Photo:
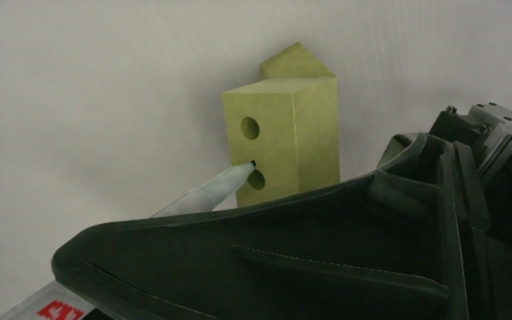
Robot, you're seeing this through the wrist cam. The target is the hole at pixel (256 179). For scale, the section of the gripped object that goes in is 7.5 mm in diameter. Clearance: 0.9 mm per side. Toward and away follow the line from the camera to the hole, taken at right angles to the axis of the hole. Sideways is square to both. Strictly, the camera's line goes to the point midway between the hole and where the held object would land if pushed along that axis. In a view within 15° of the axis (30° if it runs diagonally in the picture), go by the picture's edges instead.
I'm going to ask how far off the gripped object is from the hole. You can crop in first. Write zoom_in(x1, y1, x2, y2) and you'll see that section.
zoom_in(190, 100, 300, 210)
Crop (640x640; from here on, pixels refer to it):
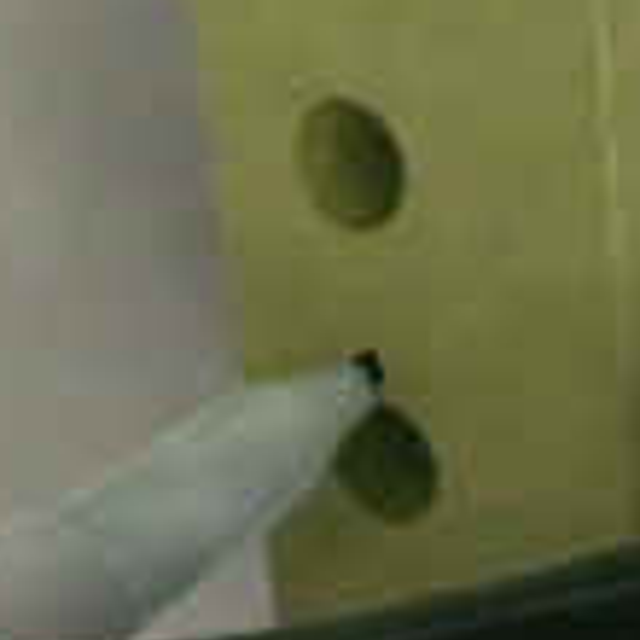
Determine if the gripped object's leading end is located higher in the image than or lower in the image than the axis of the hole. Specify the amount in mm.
higher, 6.0 mm
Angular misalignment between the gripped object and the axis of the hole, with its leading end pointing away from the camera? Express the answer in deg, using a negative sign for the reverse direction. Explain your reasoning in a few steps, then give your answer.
If it were straight, the gripped object would be seen about 43° from end-on
It's seen about 40° from end-on
Its tail end leans 43 - 40 = 3° nearer to the camera, so its leading end points further from the camera
=> 3
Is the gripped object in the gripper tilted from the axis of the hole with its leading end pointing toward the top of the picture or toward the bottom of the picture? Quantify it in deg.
up, 4°
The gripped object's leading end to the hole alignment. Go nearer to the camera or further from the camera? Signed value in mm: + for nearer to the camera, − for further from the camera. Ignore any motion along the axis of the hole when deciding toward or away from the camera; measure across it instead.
-6.0
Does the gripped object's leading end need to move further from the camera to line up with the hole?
yes
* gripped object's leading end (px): (376, 366)
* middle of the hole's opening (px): (384, 463)
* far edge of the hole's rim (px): (344, 485)
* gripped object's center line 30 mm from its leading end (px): (99, 567)
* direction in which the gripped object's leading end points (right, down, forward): [0.52, -0.37, 0.77]
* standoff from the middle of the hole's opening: 2.0 mm
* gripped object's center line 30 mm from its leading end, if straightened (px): (61, 543)
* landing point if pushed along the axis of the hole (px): (394, 356)
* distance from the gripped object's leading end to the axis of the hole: 8.5 mm
